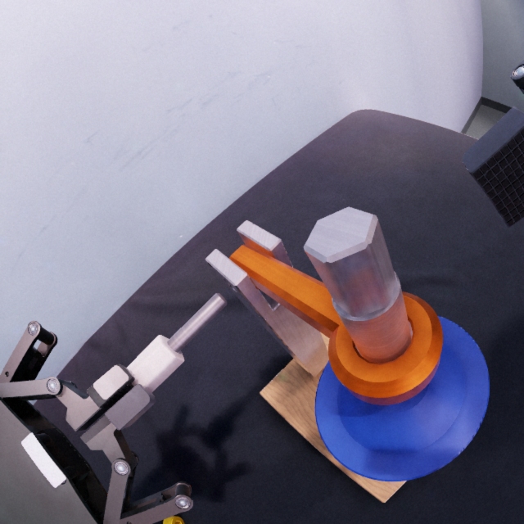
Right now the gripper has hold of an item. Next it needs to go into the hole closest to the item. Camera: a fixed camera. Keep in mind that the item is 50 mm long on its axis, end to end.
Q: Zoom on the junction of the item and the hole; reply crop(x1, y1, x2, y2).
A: crop(160, 260, 260, 360)
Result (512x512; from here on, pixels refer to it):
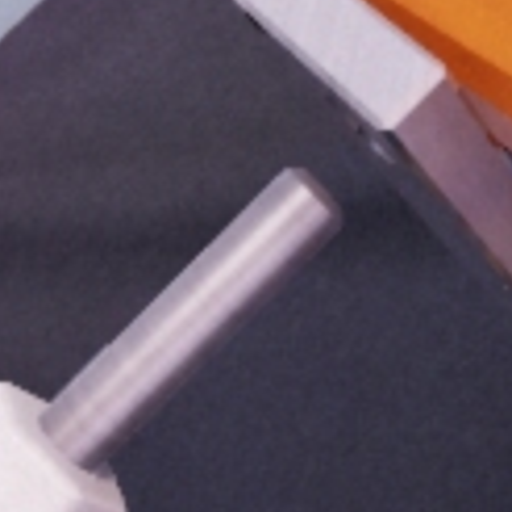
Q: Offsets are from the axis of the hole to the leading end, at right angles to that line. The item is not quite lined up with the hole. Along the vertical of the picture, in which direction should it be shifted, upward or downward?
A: Upward
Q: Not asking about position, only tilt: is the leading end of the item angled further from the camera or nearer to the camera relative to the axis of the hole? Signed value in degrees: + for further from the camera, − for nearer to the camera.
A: 0
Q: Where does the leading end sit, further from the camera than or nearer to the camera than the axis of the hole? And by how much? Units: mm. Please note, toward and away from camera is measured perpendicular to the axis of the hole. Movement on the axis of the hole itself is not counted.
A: Can't tell exactly from this view: somewhere between 13.0 mm nearer and 8.0 mm further. I'd look again from closer, or from another side.
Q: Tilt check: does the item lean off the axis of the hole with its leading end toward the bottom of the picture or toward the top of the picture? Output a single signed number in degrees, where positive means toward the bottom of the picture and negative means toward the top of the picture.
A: 0
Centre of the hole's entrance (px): [361, 128]
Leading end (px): [323, 188]
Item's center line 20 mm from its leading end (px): [137, 373]
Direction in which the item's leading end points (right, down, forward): [0.69, -0.69, 0.21]
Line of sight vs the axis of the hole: 87°
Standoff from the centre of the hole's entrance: 5.1 mm
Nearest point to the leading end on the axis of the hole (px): [312, 177]
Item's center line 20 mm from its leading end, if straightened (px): [138, 373]
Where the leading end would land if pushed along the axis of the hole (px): [370, 140]
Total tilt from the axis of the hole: 0°
